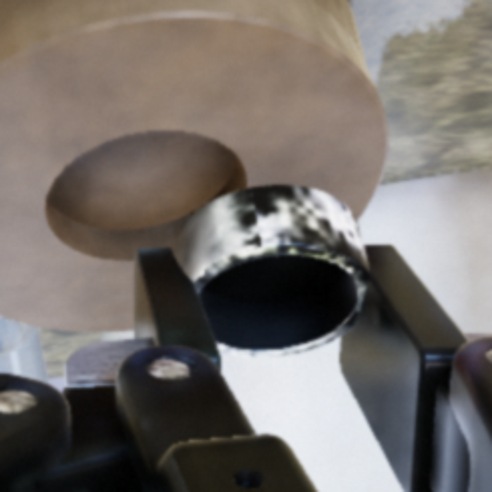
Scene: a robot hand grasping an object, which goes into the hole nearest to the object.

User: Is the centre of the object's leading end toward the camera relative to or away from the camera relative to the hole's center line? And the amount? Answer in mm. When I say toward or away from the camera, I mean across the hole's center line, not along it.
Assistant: Toward, 3 mm
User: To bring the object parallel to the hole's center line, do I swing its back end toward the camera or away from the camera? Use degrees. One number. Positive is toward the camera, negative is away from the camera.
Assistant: -3
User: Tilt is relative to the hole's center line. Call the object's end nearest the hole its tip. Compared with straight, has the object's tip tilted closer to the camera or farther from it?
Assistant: Farther from the camera.
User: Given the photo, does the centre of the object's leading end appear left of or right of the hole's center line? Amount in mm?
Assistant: Right, 16 mm
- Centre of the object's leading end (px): (264, 244)
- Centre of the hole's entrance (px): (146, 199)
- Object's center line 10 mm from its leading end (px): (274, 298)
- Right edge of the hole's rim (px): (246, 174)
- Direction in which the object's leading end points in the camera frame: [-0.02, -0.74, 0.67]
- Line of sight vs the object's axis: 53°
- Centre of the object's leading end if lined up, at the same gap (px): (163, 278)
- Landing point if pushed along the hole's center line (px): (241, 166)
